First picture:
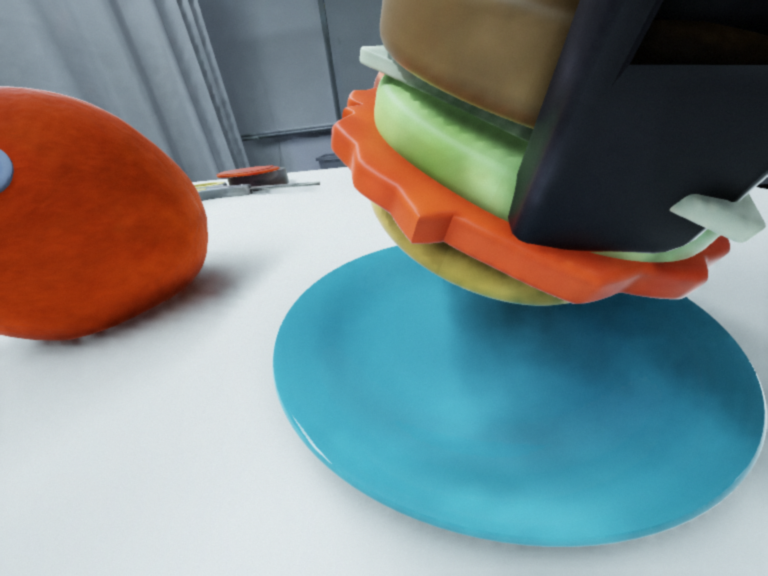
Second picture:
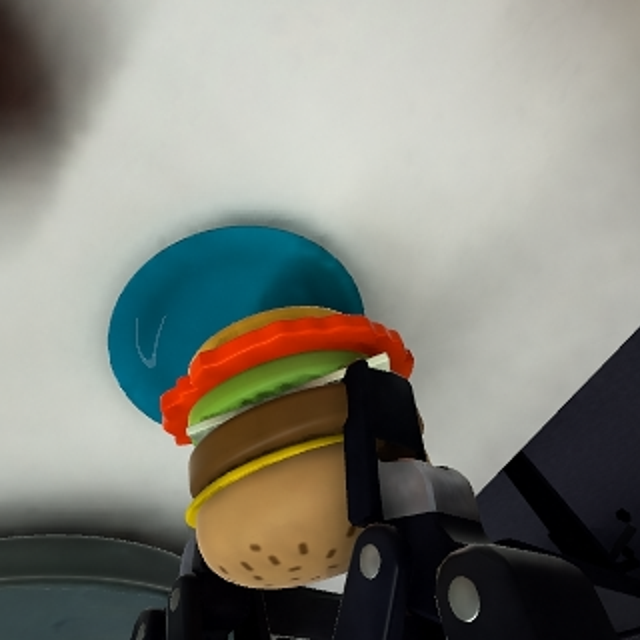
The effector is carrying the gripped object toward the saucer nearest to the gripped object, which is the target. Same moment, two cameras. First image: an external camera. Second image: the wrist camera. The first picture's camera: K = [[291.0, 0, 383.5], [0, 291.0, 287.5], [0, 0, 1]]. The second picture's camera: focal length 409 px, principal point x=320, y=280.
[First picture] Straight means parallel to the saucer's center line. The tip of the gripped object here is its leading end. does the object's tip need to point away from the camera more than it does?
no
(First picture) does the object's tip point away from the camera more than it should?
yes
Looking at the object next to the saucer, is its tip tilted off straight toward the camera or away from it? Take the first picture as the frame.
Its tip is tilted off away from the camera.
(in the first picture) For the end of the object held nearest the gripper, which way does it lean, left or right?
right
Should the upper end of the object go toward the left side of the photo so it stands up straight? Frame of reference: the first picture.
Yes
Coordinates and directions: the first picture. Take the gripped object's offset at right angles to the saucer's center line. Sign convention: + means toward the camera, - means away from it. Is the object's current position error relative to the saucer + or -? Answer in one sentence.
The error is -.
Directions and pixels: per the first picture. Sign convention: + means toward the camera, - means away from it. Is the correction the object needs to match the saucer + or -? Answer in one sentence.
The correction is +.
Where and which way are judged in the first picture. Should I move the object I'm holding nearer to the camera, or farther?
I should move it nearer.
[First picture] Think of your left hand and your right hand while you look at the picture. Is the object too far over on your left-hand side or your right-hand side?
It's too far over on the right-hand side.
